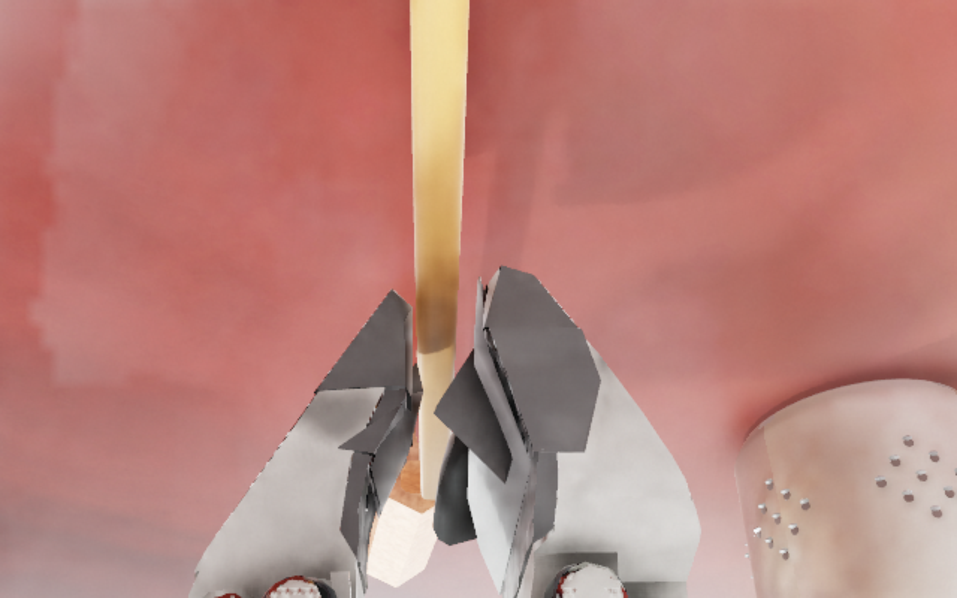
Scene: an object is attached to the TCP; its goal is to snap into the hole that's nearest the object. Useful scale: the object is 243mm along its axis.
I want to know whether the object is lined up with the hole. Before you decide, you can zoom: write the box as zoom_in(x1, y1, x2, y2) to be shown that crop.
zoom_in(340, 380, 490, 530)
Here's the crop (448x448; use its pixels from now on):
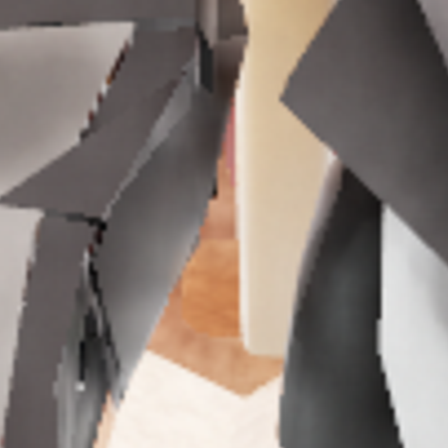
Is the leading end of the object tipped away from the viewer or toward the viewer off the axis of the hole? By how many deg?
Away, 8 degrees
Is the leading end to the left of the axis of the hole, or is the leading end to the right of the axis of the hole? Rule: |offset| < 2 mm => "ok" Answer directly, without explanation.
Right
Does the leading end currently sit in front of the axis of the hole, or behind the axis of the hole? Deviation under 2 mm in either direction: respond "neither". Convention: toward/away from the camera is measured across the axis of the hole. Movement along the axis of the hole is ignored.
In front
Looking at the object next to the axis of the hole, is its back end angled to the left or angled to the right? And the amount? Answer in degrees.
Left, 6 degrees
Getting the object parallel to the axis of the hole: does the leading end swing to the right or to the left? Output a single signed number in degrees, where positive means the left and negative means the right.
6
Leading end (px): x=283, y=319
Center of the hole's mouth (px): x=233, y=288
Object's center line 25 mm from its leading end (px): x=284, y=200
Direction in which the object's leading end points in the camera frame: [-0.04, 0.51, 0.86]
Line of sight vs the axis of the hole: 27 degrees
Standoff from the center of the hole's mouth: 3.0 mm
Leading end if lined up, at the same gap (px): x=238, y=271
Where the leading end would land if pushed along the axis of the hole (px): x=277, y=335
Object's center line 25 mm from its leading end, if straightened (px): x=336, y=169
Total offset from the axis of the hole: 5.2 mm
